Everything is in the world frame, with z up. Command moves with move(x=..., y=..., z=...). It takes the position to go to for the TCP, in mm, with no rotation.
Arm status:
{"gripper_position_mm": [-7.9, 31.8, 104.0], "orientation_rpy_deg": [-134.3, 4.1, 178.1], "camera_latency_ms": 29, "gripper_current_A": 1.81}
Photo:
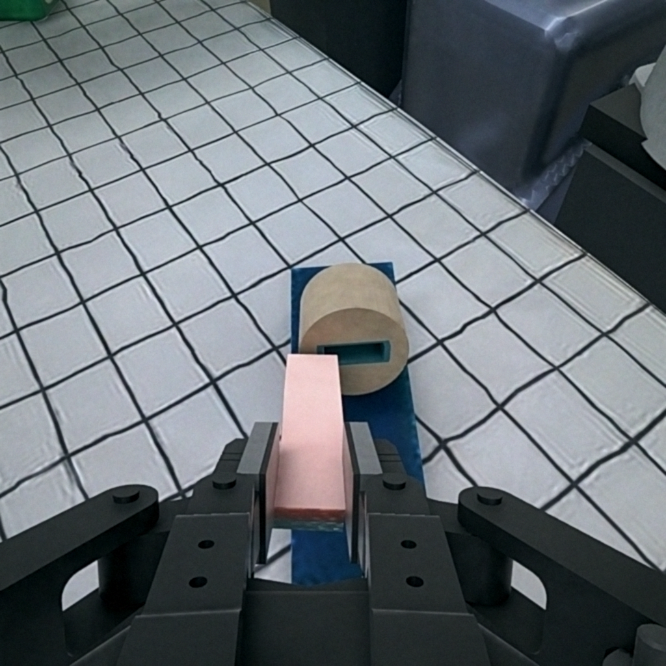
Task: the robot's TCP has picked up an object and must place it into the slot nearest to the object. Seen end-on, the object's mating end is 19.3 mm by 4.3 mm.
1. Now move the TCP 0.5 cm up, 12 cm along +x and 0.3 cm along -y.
move(x=112.1, y=28.8, z=109.0)
